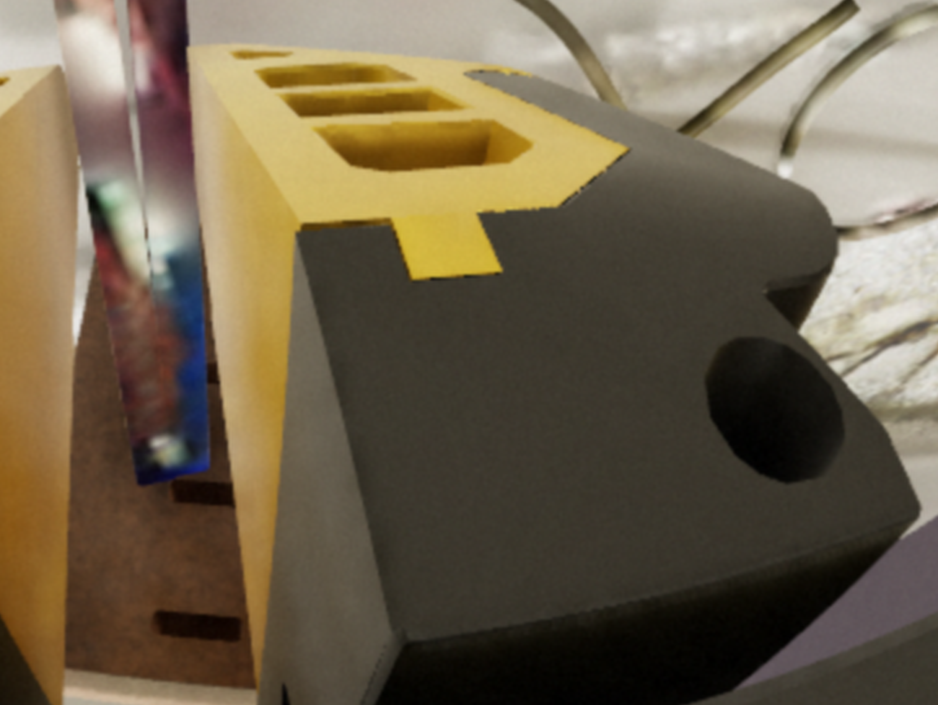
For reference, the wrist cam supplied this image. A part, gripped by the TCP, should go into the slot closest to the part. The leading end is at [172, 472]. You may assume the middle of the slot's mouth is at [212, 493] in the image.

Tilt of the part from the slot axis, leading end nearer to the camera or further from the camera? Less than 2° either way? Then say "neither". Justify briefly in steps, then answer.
Leading end at [172, 472]
50 mm back along its center line: [139, 175]
If it were straight, that would be at [142, 281]
The difference has a component of 121.3 px further from the camera
At about 7.48 px/mm, that's 121.3 / 7.48 = 16.2 mm
Its tail end leans asin(16.2 / 50) = 19° that way, so its leading end points nearer to the camera
Answer: nearer

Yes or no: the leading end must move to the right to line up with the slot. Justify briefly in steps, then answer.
Leading end at [172, 472], slot at [212, 493]
Gap along the axis ≈ 4.7 mm
Pushed straight in, it lands at [174, 484]
Its miss has a component of 36.7 px to the left
Scale that way ≈ 6.6 px/mm
Offset = 36.7 / 6.6 = 5.6 mm
Answer: yes

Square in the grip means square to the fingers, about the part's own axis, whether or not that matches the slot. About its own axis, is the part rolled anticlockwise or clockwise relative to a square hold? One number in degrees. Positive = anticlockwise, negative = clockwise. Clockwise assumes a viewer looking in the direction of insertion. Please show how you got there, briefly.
Across its leading end, its midline runs from [135, 479] to [209, 465]
Square in the fingers, that would run from [135, 475] to [210, 470]
So it's rolled about 10° anticlockwise
Answer: +10

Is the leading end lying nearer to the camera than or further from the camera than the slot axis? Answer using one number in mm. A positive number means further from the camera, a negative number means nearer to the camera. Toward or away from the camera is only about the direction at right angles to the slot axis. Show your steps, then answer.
Leading end at [172, 472], slot at [212, 493]
Gap along the axis ≈ 4.7 mm
Pushed straight in, it lands at [174, 484]
Its miss has a component of 13.7 px further from the camera
Scale that way ≈ 6.09 px/mm
Offset = 13.7 / 6.09 = 2.2 mm
Answer: +2.2

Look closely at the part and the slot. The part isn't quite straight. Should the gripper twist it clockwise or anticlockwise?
clockwise

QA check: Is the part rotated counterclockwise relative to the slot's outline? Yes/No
Yes

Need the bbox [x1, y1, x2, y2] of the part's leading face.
[135, 459, 209, 486]

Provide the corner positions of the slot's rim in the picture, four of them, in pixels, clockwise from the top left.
[171, 478], [256, 485], [254, 508], [168, 501]

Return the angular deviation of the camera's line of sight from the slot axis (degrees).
20
